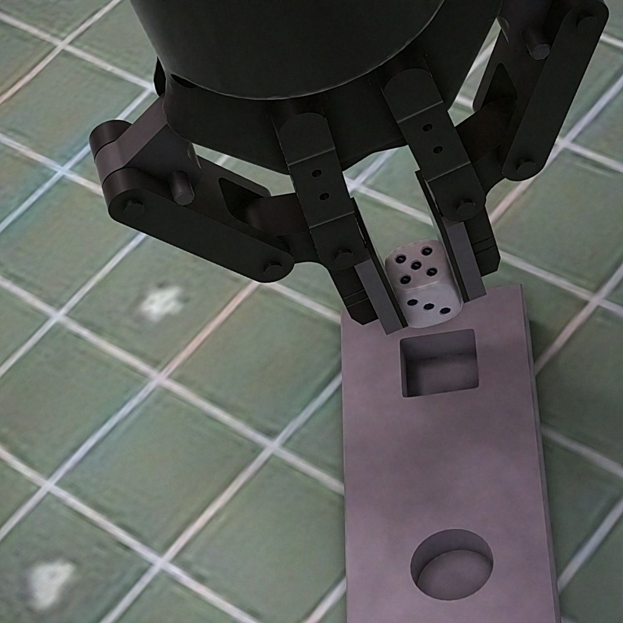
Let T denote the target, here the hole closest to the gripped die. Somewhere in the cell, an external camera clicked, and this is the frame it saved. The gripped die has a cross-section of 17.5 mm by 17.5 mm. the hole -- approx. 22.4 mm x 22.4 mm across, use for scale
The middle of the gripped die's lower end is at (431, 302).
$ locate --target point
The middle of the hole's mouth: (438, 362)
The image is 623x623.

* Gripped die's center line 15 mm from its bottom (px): (418, 270)
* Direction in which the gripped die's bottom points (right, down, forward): [0.29, 0.58, 0.76]
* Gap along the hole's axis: 22.3 mm
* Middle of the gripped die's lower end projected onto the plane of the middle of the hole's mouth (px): (443, 351)
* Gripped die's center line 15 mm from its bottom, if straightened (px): (422, 267)
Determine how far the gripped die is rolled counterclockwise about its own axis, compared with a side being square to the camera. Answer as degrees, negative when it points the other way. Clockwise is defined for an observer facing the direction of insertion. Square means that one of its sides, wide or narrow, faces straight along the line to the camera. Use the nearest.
-7
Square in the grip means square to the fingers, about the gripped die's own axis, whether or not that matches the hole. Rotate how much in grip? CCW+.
+7°
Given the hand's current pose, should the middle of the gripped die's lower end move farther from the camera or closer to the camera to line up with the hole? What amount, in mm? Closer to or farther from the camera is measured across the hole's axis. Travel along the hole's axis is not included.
Closer, 3.7 mm
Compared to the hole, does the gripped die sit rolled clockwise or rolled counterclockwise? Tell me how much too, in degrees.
Counterclockwise, 7 deg
